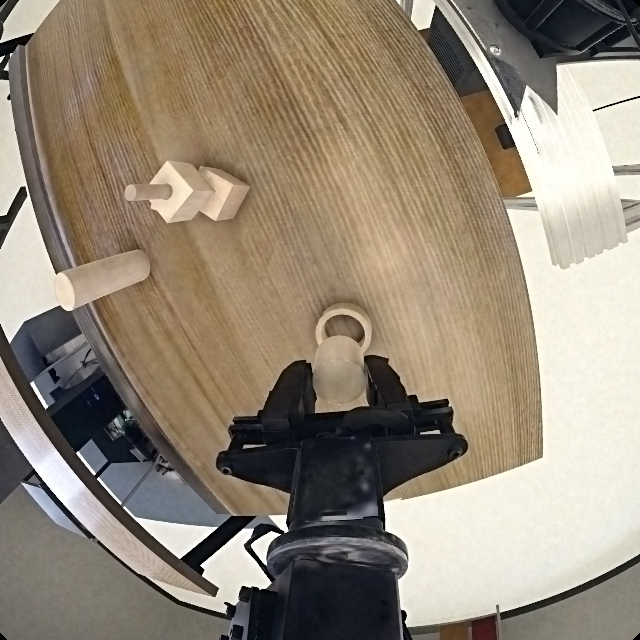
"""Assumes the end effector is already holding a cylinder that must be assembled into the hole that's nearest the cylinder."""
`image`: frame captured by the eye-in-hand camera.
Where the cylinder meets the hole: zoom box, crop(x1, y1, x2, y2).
crop(280, 280, 400, 400)
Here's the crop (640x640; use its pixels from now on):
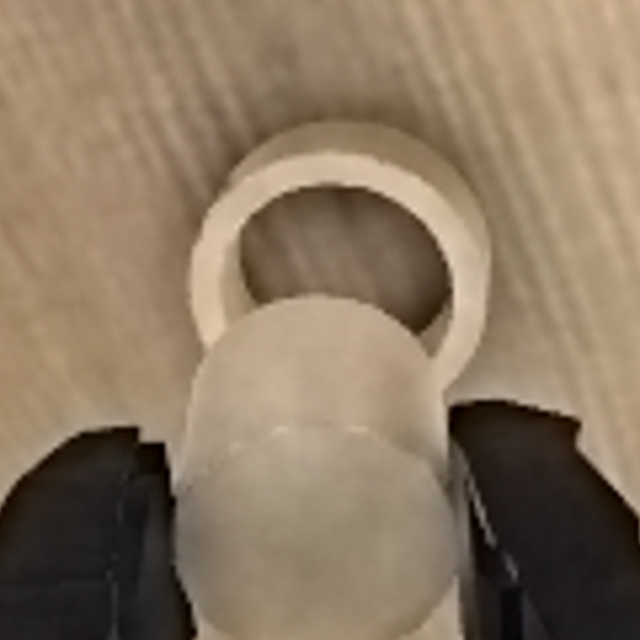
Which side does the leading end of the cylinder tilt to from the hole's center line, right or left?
Left
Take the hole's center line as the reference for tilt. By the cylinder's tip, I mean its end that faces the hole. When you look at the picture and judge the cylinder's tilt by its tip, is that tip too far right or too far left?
The tip is too far left.
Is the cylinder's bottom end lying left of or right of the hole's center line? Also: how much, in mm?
2 mm right
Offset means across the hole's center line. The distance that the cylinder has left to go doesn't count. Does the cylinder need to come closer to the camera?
No.
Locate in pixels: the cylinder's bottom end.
(316, 409)
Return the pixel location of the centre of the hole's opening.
(335, 295)
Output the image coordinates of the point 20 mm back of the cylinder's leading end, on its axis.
(316, 498)
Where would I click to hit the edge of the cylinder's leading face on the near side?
(347, 297)
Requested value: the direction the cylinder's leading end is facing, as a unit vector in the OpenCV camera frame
[0.05, -0.36, 0.93]
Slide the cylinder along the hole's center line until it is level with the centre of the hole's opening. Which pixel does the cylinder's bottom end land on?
(350, 284)
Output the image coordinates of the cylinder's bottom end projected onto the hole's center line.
(298, 422)
